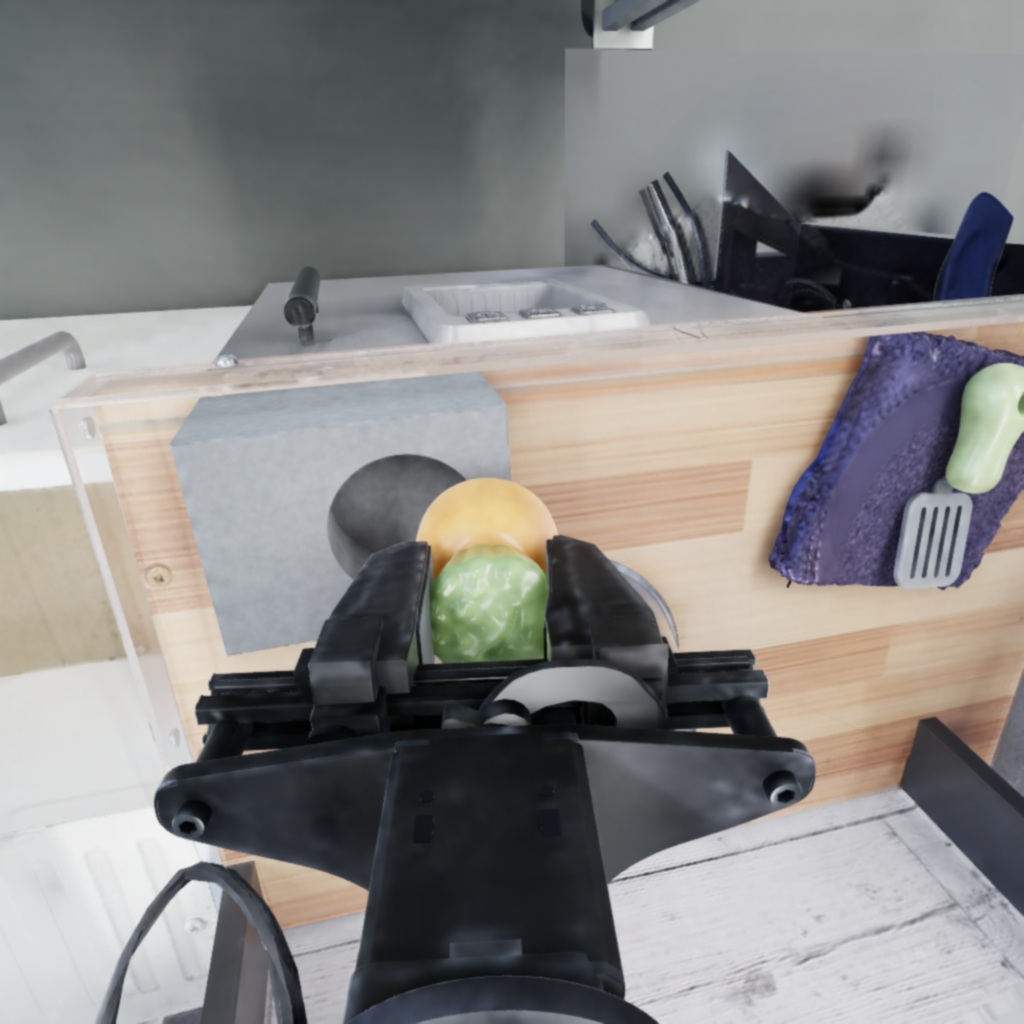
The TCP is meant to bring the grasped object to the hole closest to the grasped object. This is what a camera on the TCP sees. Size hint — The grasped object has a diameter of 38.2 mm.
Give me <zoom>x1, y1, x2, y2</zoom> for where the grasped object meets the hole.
<zoom>220, 350, 760, 890</zoom>
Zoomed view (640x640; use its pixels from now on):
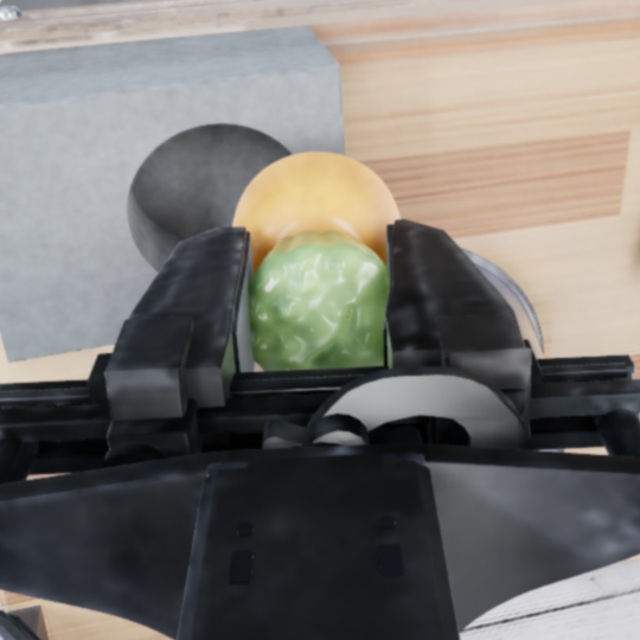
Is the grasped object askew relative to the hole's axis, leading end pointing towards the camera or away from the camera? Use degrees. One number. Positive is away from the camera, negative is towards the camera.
3
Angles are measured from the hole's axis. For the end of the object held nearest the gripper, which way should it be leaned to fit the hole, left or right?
right
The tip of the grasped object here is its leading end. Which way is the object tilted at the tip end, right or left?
Right
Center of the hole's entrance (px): x=220, y=210
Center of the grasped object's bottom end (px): x=317, y=226
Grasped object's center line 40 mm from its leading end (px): x=318, y=320
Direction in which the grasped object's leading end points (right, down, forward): [-0.04, -0.40, 0.92]
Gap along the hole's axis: 13.5 mm
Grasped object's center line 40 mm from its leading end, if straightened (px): x=359, y=319
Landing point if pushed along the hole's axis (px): x=305, y=202
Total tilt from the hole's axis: 11°
